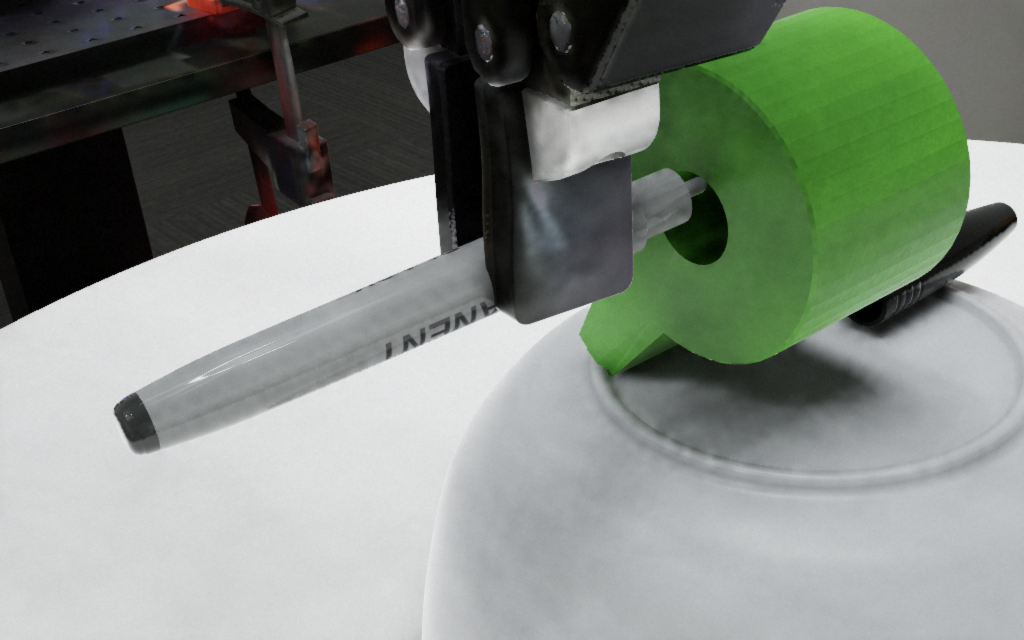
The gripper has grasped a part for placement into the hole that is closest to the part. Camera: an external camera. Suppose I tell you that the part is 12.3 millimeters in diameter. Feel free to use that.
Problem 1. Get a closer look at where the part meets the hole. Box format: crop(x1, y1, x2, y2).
crop(560, 60, 870, 370)
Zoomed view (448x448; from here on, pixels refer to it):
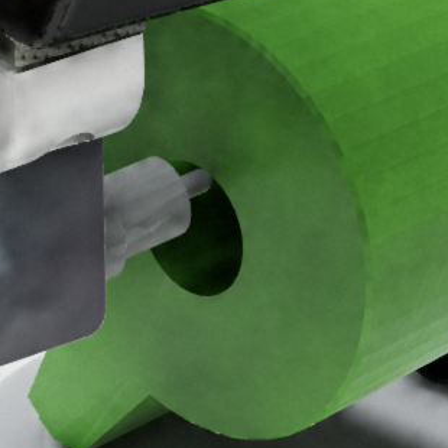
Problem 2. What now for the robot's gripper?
Tilt the part's back end 8.2 deg closer to the camera, pivoting on its leading end. Move the part 0.0047 m down in the image and 0.0077 m farther from the camera. Then push it straight in.
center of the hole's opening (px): x=190, y=228
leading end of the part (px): x=209, y=176
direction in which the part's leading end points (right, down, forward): [0.84, -0.38, 0.39]
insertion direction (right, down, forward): [0.78, -0.35, 0.52]
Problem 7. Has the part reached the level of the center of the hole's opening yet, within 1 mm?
yes
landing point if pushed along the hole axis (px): x=214, y=174
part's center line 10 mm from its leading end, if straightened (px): x=147, y=202
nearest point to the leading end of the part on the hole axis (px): x=185, y=230
